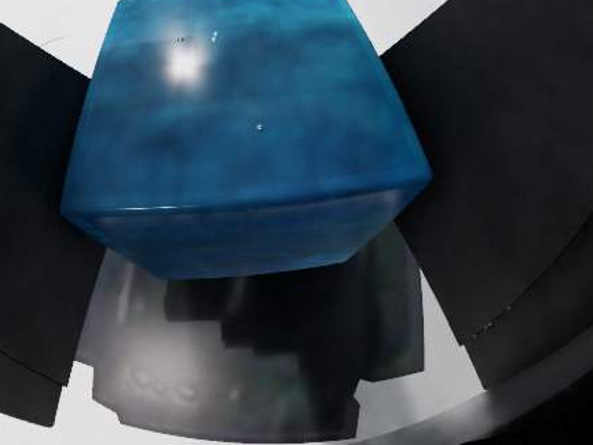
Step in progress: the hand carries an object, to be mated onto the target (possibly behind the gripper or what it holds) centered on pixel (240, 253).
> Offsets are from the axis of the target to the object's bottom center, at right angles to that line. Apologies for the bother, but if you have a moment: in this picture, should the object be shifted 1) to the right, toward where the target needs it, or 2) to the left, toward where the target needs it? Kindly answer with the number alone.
2
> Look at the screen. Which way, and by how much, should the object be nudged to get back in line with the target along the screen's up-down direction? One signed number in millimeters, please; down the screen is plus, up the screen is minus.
+19 mm
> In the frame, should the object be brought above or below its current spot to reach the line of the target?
Below
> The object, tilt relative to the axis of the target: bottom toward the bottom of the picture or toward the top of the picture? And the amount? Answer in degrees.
down, 5°
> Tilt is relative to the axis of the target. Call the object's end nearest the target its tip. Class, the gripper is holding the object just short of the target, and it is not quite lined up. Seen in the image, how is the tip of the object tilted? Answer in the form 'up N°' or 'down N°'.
down 5°
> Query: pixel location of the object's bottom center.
(244, 190)
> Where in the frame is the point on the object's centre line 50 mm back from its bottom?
(236, 89)
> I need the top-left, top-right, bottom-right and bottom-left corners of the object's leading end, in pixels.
(163, 127), (311, 113), (346, 262), (157, 280)
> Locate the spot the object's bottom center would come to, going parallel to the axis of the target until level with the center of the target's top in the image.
(245, 207)
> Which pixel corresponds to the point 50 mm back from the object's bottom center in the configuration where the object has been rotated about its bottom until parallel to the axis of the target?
(238, 104)
